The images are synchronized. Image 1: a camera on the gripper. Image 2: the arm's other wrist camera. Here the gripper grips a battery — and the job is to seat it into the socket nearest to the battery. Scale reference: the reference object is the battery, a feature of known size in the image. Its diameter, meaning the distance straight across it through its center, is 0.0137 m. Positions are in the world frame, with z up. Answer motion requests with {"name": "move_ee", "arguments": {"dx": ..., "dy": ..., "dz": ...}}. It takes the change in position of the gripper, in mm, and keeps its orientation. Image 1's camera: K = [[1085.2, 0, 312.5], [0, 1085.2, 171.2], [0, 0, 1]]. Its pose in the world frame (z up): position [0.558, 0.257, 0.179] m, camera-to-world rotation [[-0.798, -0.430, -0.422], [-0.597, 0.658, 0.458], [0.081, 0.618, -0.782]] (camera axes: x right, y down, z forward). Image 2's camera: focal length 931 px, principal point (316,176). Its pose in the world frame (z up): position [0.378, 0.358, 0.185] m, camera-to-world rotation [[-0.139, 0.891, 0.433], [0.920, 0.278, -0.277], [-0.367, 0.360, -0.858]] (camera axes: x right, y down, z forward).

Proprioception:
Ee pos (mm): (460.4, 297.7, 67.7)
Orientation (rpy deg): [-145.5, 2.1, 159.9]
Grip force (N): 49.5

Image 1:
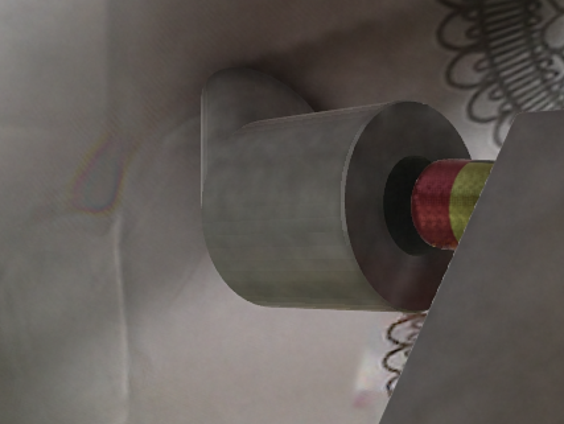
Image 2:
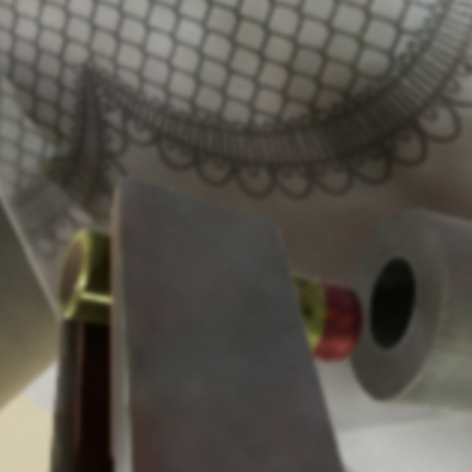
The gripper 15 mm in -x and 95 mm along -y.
{"name": "move_ee", "arguments": {"dx": -15.0, "dy": -95.0, "dz": 0.0}}
